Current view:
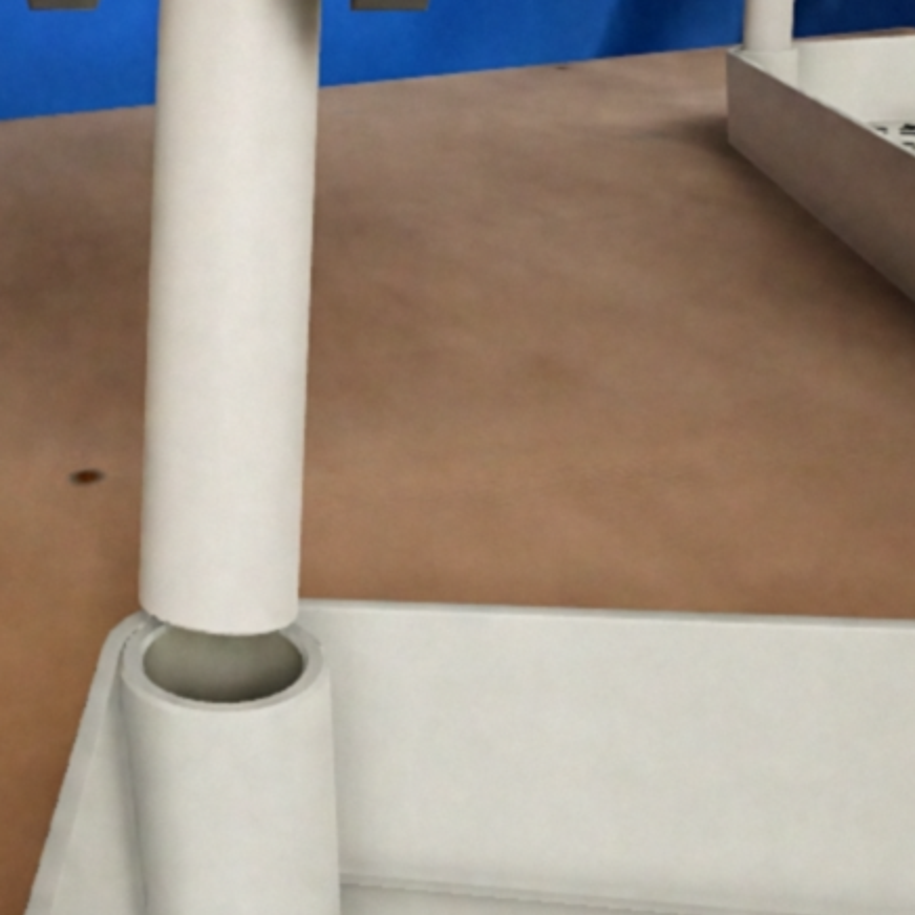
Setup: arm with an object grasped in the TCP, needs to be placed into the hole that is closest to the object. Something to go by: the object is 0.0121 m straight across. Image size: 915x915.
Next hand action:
Swing the object's rear end 5.9° left and 10.6° toward the camera, pivoting on its leading end. Shift the object 0.5 mm toward the camera. Then push it straight in.
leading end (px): (216, 608)
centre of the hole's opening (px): (221, 656)
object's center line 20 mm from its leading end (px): (226, 355)
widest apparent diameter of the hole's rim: 160 px
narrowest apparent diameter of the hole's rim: 84 px
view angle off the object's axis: 71.8°
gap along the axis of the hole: 3.8 mm
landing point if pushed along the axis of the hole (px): (220, 652)
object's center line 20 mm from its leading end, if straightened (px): (200, 366)
